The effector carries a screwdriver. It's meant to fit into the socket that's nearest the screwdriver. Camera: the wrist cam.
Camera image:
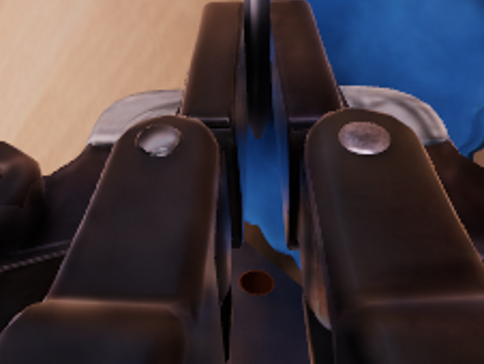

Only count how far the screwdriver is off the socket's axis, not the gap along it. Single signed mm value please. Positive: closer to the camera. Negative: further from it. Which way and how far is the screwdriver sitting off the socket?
-2.0
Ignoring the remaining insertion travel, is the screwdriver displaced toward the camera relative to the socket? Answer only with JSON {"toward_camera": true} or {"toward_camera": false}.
{"toward_camera": false}
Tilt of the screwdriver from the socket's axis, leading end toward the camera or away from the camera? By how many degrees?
5° away
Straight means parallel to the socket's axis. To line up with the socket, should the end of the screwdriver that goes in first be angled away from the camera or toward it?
toward
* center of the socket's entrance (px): (256, 282)
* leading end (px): (258, 136)
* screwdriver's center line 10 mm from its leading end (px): (256, 86)
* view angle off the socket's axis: 51°
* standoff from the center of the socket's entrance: 28.5 mm
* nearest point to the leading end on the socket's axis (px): (259, 141)
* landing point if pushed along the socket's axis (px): (255, 274)
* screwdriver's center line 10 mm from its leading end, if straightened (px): (259, 84)
